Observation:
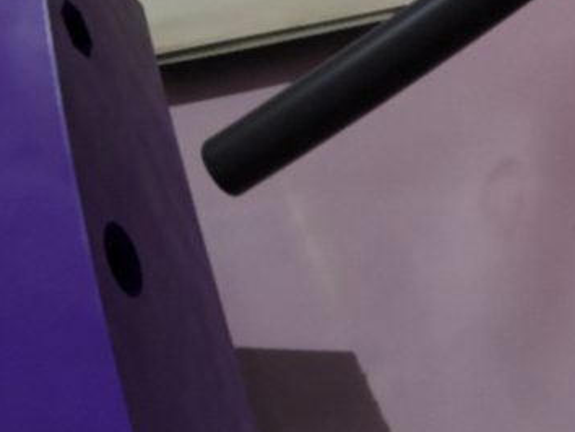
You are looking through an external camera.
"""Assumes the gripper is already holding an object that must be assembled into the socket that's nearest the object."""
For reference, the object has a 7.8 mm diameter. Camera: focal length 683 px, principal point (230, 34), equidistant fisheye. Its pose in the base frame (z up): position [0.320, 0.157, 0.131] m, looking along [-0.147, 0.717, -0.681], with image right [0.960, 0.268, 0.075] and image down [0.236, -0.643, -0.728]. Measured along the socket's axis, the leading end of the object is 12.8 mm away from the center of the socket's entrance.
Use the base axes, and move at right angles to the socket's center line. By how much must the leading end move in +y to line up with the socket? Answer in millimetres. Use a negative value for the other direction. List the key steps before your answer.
Move down in the image ≈ 6.3 mm, along [0.58, -0.65, -0.49]
Move away from the camera ≈ -5.9 mm, along [0.08, 0.64, -0.76]
y: 6.3 × -0.65 + -5.9 × 0.64 = -7.9 mm
Answer: -7.9
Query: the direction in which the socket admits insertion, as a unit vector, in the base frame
[-0.81, -0.40, -0.43]
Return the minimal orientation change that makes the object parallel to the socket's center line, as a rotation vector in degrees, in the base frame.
[-2, 11, -6]
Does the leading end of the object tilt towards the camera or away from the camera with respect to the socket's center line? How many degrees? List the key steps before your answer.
If it were straight, the object would be seen about 78° from end-on
It's seen about 73° from end-on
Its rear end leans 78 - 73 = 5° towards the camera, so its leading end points away from the camera
Answer: away, 5 degrees
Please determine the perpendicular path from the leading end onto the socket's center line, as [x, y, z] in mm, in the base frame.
[3.1, -7.9, 1.4]
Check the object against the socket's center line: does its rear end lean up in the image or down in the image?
up
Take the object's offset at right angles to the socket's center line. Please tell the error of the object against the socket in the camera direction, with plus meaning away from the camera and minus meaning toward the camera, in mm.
+5.9 mm
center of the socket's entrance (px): (123, 259)
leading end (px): (216, 172)
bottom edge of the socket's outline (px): (137, 297)
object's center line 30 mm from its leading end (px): (426, 33)
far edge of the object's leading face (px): (225, 169)
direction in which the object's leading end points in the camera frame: [-0.81, 0.56, 0.16]
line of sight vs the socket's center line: 68 degrees
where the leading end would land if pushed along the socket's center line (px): (123, 205)
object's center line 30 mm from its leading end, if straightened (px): (448, 81)
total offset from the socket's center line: 8.6 mm
